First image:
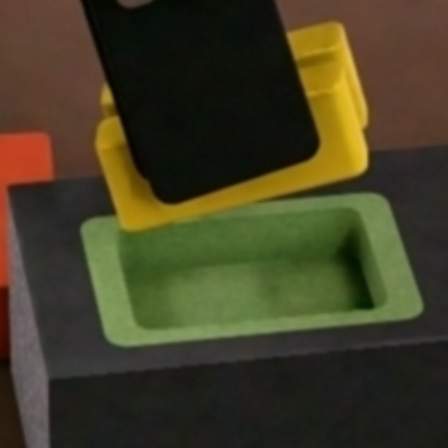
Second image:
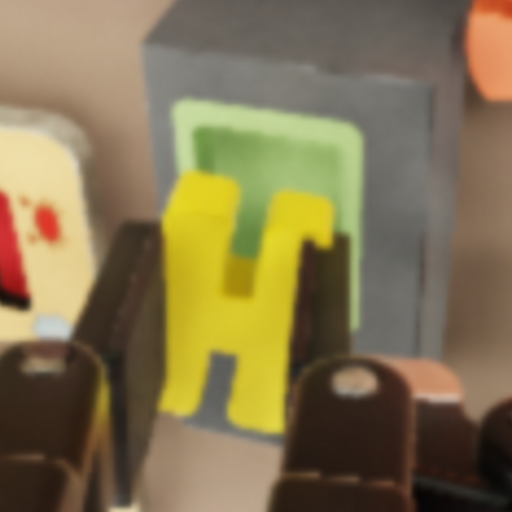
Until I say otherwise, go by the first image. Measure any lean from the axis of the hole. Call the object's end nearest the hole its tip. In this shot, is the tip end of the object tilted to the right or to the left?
It's tilted to the right.
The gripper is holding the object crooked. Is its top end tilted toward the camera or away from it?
away
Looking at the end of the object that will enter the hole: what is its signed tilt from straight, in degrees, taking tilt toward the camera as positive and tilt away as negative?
10.4°
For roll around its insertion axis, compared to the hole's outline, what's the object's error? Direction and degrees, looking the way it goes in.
Clockwise 9.3°
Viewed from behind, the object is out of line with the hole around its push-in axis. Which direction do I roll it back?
Counterclockwise
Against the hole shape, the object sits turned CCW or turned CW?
CW
